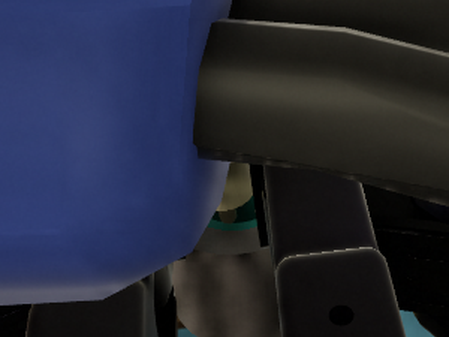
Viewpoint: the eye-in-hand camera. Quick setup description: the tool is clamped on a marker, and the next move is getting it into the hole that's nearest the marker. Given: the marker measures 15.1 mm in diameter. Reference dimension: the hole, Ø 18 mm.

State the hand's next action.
Shift the marker 2.8 mm to the right and 8.3 mm further from the camera. Then guide it straight in.
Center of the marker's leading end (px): (228, 221)
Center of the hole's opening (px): (238, 190)
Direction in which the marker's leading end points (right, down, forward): [0.11, 0.88, 0.45]
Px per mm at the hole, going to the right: 5.0
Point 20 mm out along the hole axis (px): (226, 109)
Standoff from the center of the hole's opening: 0.1 mm
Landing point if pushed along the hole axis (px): (229, 222)
